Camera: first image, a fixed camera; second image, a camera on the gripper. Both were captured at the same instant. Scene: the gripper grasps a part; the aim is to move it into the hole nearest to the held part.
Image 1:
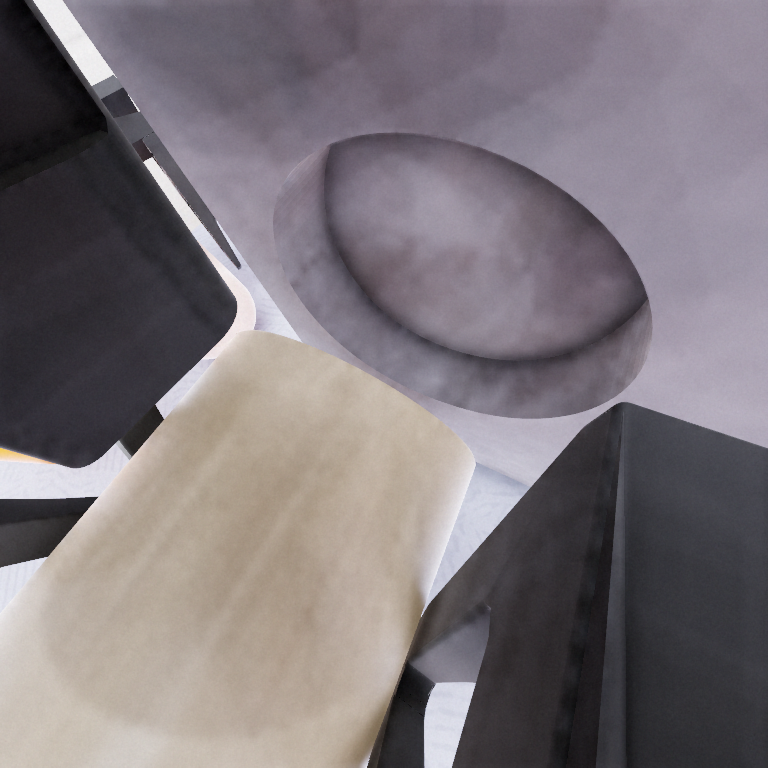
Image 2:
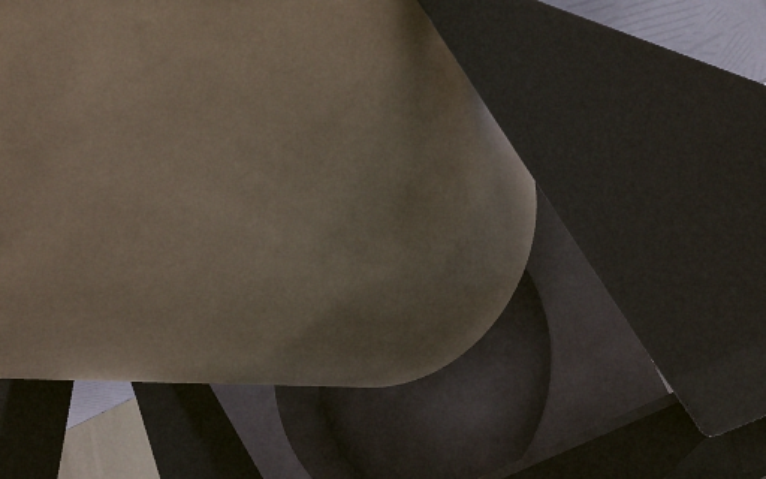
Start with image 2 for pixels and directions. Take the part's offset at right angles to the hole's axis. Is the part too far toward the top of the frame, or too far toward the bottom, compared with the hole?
Too far toward the top
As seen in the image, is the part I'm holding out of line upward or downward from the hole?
upward
